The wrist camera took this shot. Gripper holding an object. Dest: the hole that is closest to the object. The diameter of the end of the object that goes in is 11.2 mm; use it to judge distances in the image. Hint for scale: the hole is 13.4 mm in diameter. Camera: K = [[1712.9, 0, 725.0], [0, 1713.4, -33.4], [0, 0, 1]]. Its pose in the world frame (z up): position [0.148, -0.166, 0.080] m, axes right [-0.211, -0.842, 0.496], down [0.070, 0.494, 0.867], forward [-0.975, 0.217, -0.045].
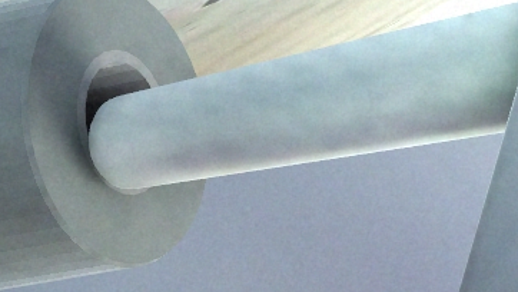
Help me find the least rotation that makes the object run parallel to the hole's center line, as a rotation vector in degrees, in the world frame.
[0, -1, -3]
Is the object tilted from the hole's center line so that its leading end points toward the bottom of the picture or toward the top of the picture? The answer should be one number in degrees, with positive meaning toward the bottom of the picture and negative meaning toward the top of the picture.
0
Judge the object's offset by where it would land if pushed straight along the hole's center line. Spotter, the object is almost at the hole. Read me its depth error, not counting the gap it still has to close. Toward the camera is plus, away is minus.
+4.5 mm
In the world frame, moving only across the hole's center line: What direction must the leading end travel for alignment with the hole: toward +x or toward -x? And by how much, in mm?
-x, 4.6 mm
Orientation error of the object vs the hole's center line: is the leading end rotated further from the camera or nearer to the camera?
further
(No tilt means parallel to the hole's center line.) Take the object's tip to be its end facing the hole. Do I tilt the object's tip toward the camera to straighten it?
Yes.
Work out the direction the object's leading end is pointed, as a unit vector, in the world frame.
[-0.11, 0.94, -0.31]
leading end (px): (114,144)
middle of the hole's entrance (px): (125,121)
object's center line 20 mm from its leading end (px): (270,115)
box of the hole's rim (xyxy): [85, 61, 162, 182]
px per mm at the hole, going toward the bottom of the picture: 9.1
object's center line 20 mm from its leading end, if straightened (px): (276,113)
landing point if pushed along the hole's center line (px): (103,146)
